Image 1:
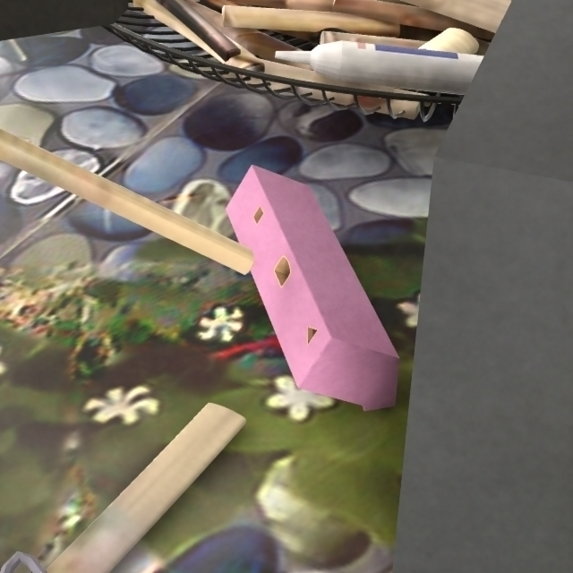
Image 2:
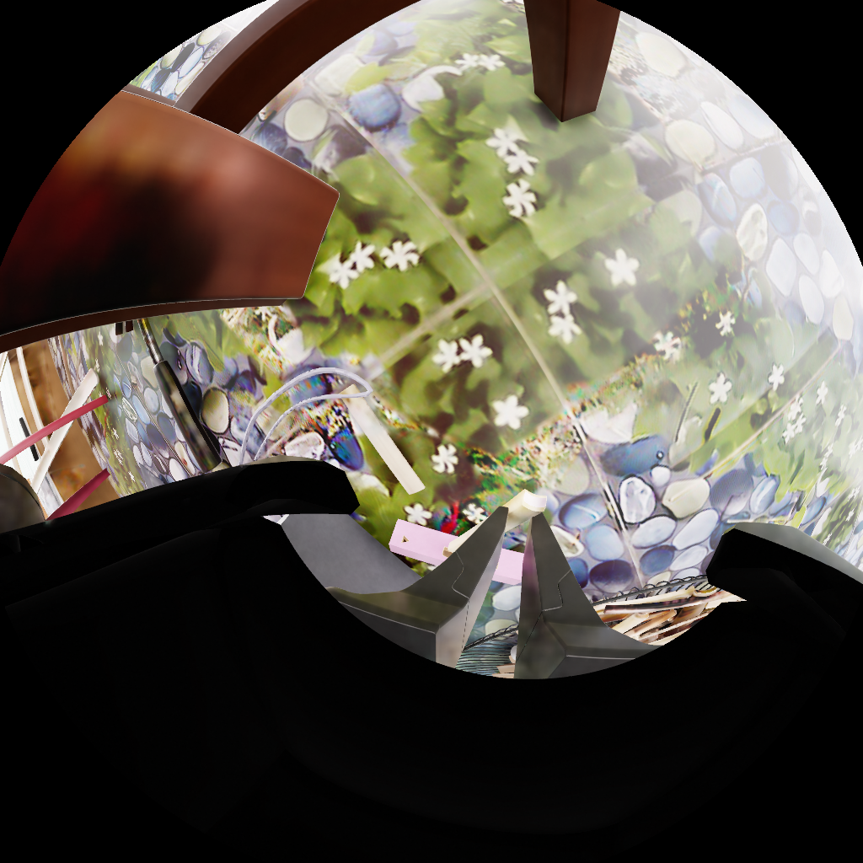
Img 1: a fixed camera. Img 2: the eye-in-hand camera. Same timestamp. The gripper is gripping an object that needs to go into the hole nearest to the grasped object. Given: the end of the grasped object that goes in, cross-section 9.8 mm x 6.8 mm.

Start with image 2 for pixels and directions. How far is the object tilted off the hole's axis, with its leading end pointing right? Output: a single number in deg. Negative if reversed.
-4
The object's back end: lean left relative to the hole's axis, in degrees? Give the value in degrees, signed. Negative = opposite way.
-4
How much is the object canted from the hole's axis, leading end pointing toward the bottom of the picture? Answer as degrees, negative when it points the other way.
-6
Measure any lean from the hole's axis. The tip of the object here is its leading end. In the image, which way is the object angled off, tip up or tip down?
Tip up
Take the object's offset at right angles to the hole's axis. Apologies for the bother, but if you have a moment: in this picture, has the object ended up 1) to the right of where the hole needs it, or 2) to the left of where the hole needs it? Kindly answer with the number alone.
1
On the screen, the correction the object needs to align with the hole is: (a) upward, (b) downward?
(b) downward
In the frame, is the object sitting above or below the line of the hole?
Above
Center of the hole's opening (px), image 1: (282, 270)
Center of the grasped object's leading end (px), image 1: (249, 261)
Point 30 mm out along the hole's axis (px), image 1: (209, 246)
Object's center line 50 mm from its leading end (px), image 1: (125, 202)
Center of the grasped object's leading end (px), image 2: (454, 548)
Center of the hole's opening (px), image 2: (449, 553)
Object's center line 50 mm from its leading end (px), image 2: (471, 538)
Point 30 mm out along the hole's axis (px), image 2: (454, 544)
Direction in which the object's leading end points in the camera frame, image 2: [-0.14, 0.46, 0.88]
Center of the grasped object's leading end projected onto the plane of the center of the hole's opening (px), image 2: (452, 551)
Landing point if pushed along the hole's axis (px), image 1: (279, 271)
